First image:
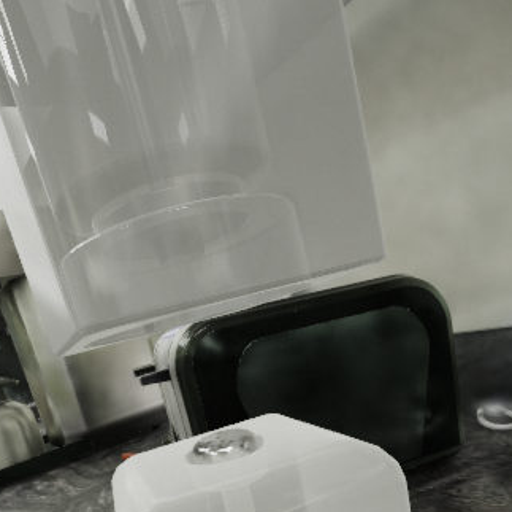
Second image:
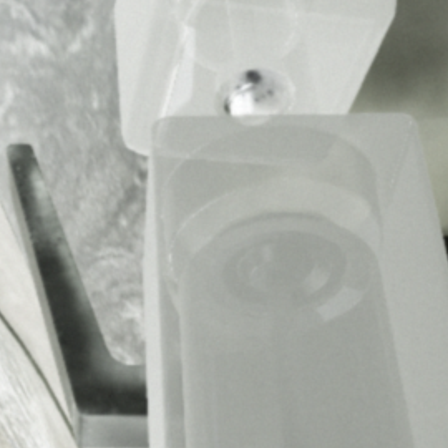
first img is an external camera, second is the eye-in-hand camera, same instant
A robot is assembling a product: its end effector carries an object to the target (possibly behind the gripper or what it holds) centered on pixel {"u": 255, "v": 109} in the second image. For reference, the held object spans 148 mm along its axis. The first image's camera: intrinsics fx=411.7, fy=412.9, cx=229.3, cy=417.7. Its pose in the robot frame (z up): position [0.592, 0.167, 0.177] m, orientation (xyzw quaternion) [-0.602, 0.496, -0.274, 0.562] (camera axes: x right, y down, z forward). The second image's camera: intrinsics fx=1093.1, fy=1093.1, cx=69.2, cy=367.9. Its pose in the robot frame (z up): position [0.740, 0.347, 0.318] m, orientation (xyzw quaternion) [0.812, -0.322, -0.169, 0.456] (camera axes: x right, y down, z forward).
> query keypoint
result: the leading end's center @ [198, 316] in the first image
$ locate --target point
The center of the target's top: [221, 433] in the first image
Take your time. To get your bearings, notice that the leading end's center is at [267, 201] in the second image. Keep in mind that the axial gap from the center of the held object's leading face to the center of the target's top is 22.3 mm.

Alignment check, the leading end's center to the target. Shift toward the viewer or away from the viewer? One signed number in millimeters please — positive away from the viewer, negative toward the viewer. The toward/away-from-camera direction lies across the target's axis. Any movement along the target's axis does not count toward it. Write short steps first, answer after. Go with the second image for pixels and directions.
The second image: leading end at [267, 201], target at [255, 109]
The first image: leading end at [198, 316], target at [221, 433]
Let g be the gap along the axis, d the offset away from the second image's camera, and s the offset to the right in the second image
s ≈ -0.4 mm
In the second image it looks 17.6 mm out along the axis: 0.72 g + 0.7 d = 17.6
In the first image it looks 21.1 mm out along the axis: 0.97 g - 0.2 d + 0.14 s = 21.1
Solving: g = 22.3 mm, d = 2.2 mm
Answer: -2.2
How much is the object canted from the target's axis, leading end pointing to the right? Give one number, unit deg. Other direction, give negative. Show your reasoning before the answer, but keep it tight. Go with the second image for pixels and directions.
Leading end at [267, 201]
30 mm back along its center line: [283, 328]
If it were straight, that would be at [286, 331]
The difference has a component of 3.6 px to the left
At about 5.71 px/mm, that's 3.6 / 5.71 = 0.6 mm
Its rear end leans asin(0.6 / 30) = 1° that way, so its leading end points to the right
Answer: 1
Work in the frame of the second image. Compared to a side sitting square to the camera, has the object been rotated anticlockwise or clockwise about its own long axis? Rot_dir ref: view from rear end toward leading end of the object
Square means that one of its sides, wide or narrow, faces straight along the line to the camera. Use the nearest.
Clockwise
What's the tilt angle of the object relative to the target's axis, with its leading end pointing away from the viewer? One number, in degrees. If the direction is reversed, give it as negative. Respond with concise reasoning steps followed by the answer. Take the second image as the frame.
If it were straight, the object would be seen about 51° from end-on
It's seen about 49° from end-on
Its rear end leans 51 - 49 = 2° toward the viewer, so its leading end points away from the viewer
Answer: 2
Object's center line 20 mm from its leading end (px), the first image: [165, 197]
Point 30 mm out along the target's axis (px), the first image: [182, 274]
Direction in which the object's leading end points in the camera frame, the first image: [0.26, 0.94, 0.21]
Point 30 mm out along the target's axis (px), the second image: [273, 225]
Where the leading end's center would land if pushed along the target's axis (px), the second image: [255, 117]
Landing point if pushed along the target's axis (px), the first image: [227, 435]
